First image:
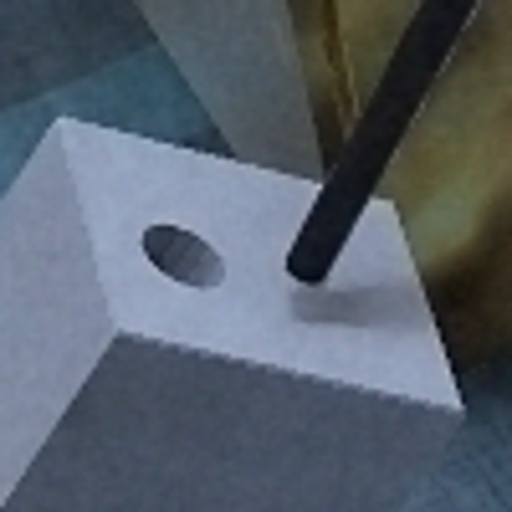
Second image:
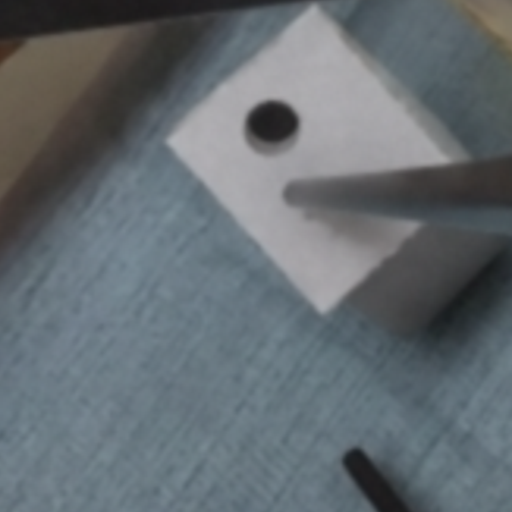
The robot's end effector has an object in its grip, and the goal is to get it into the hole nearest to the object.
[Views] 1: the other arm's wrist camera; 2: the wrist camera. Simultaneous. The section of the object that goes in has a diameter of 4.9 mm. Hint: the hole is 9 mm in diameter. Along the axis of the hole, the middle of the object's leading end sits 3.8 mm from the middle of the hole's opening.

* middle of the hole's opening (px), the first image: x=183, y=256
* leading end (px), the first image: x=301, y=276
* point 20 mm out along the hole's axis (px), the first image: x=282, y=108
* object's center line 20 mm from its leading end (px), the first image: x=393, y=106
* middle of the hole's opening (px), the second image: x=271, y=128
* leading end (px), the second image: x=295, y=193
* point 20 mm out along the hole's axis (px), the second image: x=270, y=141
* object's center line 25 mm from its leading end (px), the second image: x=324, y=193
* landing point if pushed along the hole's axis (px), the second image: x=295, y=190
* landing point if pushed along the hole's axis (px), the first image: x=282, y=304
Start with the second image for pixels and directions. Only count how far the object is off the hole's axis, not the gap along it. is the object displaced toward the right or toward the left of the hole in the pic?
toward the right
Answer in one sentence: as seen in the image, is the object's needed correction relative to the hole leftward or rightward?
Its needed correction is leftward.
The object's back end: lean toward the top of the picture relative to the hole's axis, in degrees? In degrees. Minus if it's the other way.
+7.0
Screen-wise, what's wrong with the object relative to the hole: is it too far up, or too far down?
It's too far down on the screen.
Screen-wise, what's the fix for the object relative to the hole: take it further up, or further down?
Take it further up on the screen.
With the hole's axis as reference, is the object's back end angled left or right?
right
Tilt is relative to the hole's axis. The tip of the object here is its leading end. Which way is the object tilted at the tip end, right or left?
Left
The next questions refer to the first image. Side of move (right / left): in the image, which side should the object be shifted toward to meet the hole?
Left
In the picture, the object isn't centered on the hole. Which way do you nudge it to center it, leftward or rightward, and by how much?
Leftward, 10.7 mm
